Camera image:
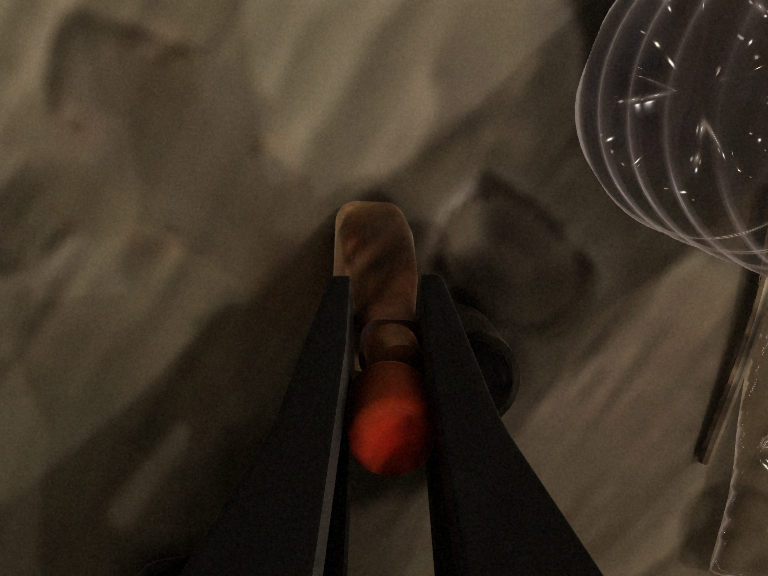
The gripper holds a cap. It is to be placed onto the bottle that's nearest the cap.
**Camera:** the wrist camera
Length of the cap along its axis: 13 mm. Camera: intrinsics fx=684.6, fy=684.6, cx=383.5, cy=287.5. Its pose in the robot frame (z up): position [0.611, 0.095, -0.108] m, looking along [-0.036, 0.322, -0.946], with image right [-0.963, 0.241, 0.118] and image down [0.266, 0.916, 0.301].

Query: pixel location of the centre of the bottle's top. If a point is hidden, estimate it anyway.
(398, 372)

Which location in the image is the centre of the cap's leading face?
(388, 396)

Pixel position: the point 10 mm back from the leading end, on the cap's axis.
(391, 428)

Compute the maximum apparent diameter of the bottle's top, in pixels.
59 px

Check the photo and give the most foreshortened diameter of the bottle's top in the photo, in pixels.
54 px

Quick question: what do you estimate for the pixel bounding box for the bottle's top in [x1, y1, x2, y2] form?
[368, 344, 427, 399]

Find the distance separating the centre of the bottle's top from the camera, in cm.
10.7 cm

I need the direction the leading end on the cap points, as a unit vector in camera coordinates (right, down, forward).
[-0.02, -0.30, 0.95]

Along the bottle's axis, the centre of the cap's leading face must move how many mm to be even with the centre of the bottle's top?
3 mm

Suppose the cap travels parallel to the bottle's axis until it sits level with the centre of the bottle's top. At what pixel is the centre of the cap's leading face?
(386, 387)

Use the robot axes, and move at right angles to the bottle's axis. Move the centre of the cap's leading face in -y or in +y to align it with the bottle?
-y

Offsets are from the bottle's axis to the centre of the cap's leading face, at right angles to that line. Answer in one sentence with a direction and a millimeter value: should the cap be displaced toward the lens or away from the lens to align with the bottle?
It should be displaced 2 mm toward the lens.

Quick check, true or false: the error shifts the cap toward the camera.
False

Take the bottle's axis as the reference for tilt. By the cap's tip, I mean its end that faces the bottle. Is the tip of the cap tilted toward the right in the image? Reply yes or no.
yes

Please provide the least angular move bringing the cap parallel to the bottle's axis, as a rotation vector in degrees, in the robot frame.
[-2, -5, 0]

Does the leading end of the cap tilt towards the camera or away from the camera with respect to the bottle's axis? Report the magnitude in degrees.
Away, 2 deg

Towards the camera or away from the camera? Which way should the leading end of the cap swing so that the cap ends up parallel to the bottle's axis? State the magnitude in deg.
Towards, 2 deg

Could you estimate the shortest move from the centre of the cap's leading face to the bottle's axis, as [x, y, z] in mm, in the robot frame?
[-2.5, -2.0, 0.0]

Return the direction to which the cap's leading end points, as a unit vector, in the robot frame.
[-0.09, 0.03, -1.00]

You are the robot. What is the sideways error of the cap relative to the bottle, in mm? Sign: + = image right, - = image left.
-3 mm

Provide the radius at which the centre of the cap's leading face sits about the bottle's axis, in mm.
3 mm
